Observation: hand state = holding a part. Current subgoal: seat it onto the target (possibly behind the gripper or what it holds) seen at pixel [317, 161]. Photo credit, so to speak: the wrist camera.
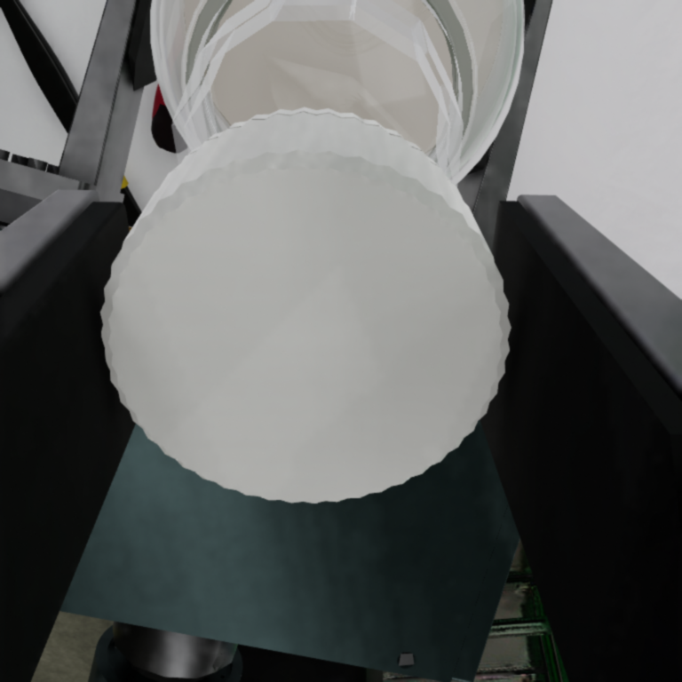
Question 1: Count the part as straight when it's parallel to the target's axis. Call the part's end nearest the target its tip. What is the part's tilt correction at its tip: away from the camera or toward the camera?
The tip needs 8° toward the camera.
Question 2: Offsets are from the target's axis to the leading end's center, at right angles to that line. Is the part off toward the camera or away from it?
away
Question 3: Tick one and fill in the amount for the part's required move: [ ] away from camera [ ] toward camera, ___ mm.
Toward camera, 11.5 mm
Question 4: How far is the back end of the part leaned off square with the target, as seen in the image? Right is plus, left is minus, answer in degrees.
2°
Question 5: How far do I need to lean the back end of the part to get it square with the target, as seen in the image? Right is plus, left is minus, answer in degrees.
-2°
